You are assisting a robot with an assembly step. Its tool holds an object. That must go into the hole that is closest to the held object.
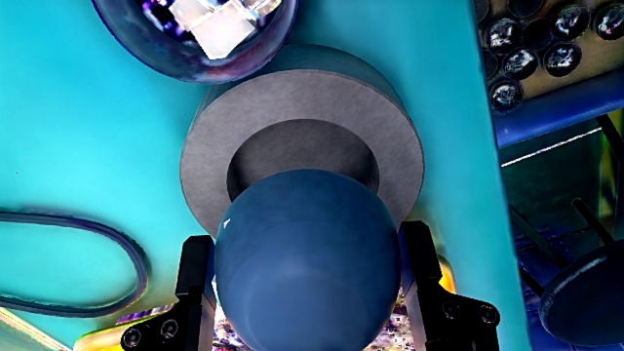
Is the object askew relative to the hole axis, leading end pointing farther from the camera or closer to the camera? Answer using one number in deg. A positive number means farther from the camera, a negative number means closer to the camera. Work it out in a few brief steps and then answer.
If it were straight, the object would be seen about 47° from end-on
It's seen about 35° from end-on
Its tail end leans 47 - 35 = 12° closer to the camera, so its leading end points farther from the camera
Answer: 12
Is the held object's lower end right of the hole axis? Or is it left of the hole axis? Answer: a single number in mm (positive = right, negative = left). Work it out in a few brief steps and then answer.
Leading end at (307, 250), hole at (303, 186)
Gap along the axis ≈ 37.5 mm
Pushed straight in, it lands at (304, 183)
Its miss has a component of 0.4 px right
Scale that way ≈ 2.39 px/mm
Offset = 0.4 / 2.39 = 0.2 mm
Answer: 0.2
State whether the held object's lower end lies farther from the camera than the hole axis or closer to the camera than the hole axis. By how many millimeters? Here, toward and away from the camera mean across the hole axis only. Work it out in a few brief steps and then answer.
Leading end at (307, 250), hole at (303, 186)
Gap along the axis ≈ 37.5 mm
Pushed straight in, it lands at (304, 183)
Its miss has a component of 2.4 px closer to the camera
Scale that way ≈ 1.89 px/mm
Offset = 2.4 / 1.89 = 1.3 mm
Answer: 1.3 mm closer
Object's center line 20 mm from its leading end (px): (309, 290)
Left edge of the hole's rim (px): (227, 190)
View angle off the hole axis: 38°
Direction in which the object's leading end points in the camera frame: [-0.03, -0.42, 0.91]
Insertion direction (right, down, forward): [-0.05, -0.59, 0.80]
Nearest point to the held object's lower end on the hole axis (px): (307, 253)
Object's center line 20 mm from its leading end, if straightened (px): (309, 299)
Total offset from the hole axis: 1.3 mm
